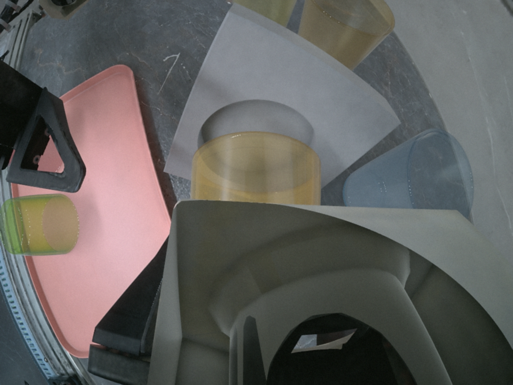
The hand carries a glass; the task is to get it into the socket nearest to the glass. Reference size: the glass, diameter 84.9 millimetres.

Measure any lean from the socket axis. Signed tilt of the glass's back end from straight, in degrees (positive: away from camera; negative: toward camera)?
+13°
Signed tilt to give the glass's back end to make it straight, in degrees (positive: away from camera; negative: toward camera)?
-13°
